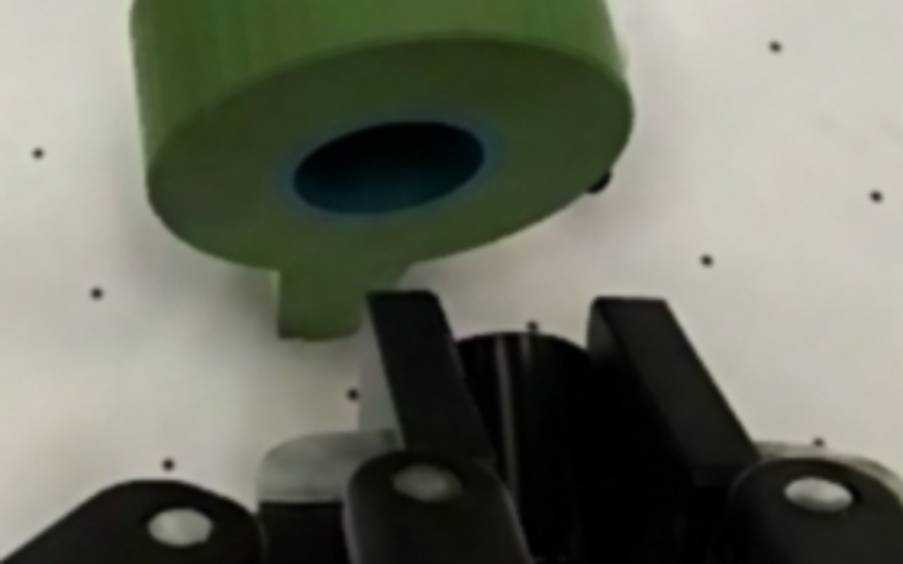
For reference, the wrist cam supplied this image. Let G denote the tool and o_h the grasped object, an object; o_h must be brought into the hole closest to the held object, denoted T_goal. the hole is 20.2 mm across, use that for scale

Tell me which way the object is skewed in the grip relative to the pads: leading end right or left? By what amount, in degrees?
0°

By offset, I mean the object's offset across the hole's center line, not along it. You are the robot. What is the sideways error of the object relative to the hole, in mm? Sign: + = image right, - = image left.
+8.1 mm

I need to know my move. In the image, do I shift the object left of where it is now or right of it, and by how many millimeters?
Left of it, 8.1 mm

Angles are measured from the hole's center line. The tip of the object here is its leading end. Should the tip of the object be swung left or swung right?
It should be swung left.

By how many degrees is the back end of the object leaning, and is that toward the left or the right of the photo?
7°, toward the left.

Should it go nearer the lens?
Yes

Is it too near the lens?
No
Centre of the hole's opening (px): [388, 170]
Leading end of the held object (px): [507, 360]
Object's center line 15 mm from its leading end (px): [517, 506]
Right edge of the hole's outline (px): [484, 151]
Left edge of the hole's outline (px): [293, 188]
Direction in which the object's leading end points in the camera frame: [0.04, -0.89, 0.45]
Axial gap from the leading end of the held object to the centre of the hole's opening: 22.3 mm
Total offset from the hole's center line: 8.5 mm
